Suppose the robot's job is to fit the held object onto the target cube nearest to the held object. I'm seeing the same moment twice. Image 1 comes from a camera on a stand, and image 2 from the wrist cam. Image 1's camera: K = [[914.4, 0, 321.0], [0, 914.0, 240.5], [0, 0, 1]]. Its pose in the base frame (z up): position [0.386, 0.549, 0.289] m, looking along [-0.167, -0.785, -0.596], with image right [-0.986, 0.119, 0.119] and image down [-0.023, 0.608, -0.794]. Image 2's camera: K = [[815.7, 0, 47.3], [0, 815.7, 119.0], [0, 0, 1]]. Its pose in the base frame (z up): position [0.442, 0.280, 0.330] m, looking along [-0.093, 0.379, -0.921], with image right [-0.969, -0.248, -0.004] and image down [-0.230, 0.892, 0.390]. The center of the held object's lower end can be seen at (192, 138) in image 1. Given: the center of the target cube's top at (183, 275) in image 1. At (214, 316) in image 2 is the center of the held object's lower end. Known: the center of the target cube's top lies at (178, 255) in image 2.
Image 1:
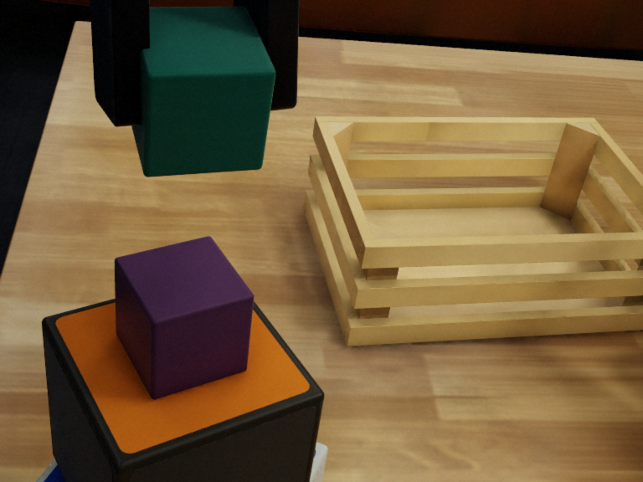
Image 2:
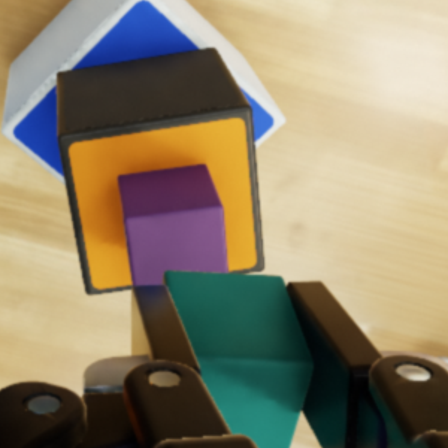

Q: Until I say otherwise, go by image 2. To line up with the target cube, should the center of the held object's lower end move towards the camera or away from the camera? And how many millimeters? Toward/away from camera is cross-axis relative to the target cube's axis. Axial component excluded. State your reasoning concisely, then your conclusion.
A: Image 2: leading end at (214, 316), target cube at (178, 255)
Image 1: leading end at (192, 138), target cube at (183, 275)
Let g be the gap along the axis, d the offset away from image 2's camera, and s the offset to the right in image 2
s ≈ 4.2 mm
In image 2 it looks 14.3 mm out along the axis: 0.55 g + 0.83 d - 0.01 s = 14.3
In image 1 it looks 29.9 mm out along the axis: 0.77 g - 0.53 d + 0.35 s = 29.9
Solving: g = 33.5 mm, d = -4.9 mm
=> Away, 4.9 mm
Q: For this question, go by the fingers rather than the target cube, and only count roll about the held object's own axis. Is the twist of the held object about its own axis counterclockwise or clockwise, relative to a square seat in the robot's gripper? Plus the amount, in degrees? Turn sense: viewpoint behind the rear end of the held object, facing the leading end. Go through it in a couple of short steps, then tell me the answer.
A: Across its leading end, its midline runs from (156, 313) to (271, 318)
Square in the fingers, that would run from (155, 317) to (272, 315)
So it's rolled about 5° clockwise
=> Clockwise, 5°
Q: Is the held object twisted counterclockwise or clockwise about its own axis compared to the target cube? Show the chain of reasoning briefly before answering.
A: Across its leading end, its midline runs from (156, 313) to (271, 318)
Matched to the target cube, that would run from (155, 322) to (272, 309)
So it's rolled about 12° clockwise
=> Clockwise
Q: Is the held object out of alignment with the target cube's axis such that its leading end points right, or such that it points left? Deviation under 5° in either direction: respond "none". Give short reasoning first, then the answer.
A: Leading end at (214, 316)
20 mm back along its center line: (231, 388)
If it were straight, that would be at (233, 379)
The difference has a component of 3.7 px left
At about 5.2 px/mm, that's 3.7 / 5.2 = 0.7 mm
Its rear end leans asin(0.7 / 20) = 2° that way, so its leading end points right
=> none
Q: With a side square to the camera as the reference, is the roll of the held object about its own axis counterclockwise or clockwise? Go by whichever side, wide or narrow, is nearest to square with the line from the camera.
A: Clockwise
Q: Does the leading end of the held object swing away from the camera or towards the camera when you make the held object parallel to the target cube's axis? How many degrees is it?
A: Away, 6°
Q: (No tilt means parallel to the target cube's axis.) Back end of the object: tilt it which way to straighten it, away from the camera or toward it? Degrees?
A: Toward the camera, 6°
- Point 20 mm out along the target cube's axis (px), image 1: (186, 205)
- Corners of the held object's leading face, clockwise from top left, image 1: (125, 106), (236, 102), (262, 171), (143, 179)
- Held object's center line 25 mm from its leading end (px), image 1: (200, 38)
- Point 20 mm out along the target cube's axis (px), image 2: (190, 301)
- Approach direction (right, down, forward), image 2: [0.00, -0.39, 0.92]
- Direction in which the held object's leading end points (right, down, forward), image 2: [0.01, -0.49, 0.87]
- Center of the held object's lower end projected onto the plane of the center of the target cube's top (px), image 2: (189, 235)
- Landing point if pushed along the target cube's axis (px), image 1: (187, 258)
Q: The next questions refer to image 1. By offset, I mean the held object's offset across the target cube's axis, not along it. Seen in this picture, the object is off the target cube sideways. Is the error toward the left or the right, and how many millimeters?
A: Toward the right, 0.8 mm
